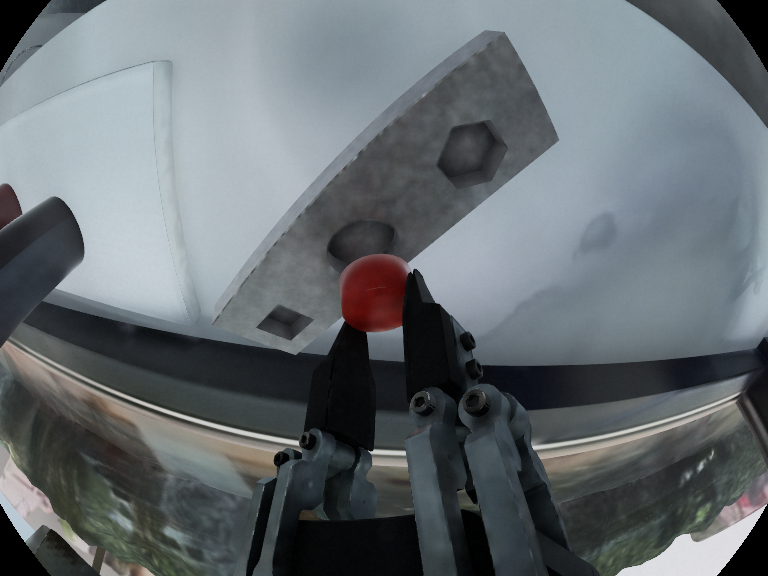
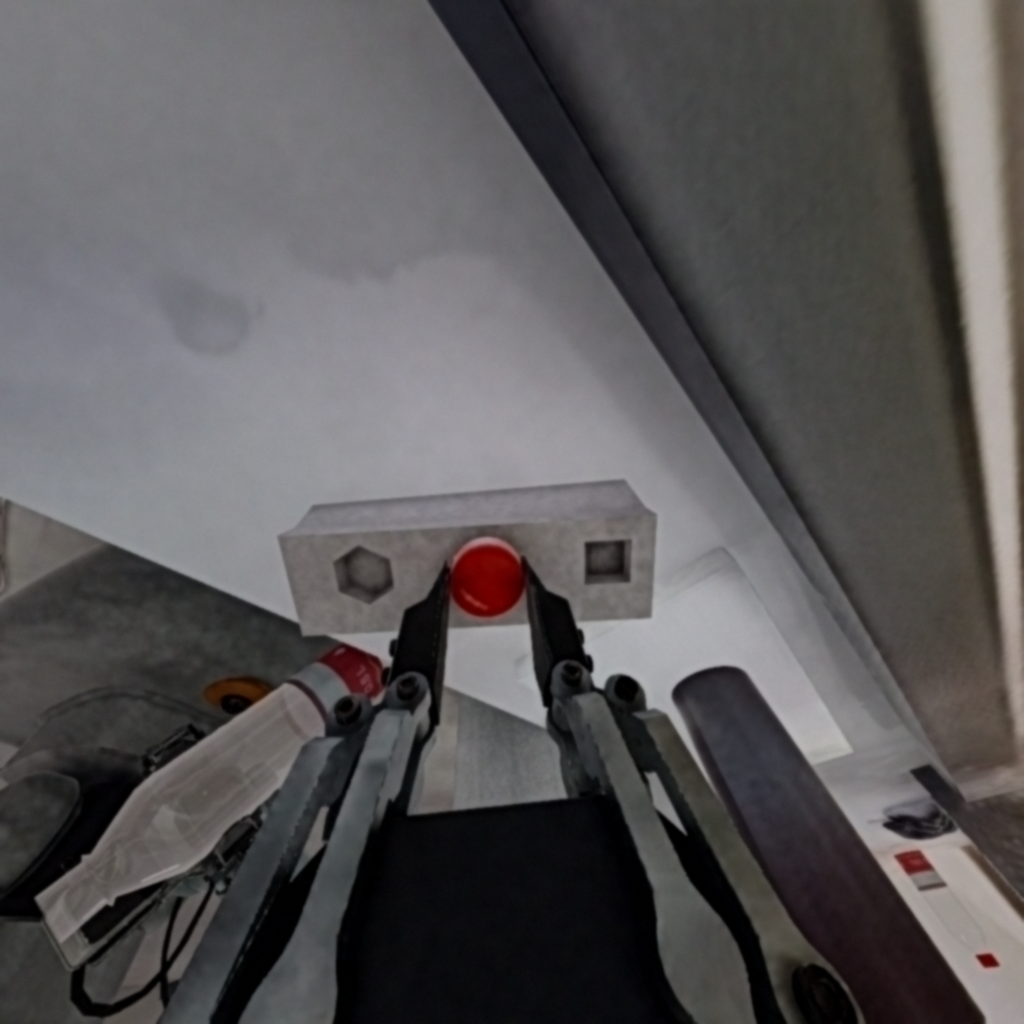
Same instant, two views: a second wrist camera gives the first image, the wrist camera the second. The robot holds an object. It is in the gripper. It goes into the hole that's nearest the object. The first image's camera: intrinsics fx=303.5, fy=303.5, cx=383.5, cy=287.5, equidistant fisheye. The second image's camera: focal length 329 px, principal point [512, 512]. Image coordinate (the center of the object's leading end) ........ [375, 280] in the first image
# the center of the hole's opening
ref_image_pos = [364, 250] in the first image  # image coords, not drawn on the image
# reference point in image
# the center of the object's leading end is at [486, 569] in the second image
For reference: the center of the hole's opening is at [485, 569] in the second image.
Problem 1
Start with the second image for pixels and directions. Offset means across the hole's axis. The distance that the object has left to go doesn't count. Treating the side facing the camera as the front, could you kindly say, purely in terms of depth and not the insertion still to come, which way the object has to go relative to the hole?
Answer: Toward the back

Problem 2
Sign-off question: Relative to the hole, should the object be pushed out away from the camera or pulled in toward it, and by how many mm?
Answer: Out away from the camera, 6.4 mm

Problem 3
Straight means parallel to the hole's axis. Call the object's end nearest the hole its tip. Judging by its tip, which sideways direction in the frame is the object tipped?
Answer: Left

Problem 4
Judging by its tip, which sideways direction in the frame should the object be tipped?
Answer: Right
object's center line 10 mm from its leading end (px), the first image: [379, 298]
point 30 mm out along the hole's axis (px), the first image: [378, 301]
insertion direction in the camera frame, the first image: [-0.23, -0.72, 0.66]
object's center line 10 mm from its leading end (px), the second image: [487, 578]
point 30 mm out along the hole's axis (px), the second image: [479, 599]
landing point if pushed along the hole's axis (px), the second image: [488, 557]
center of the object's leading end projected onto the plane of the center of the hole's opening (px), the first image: [369, 259]
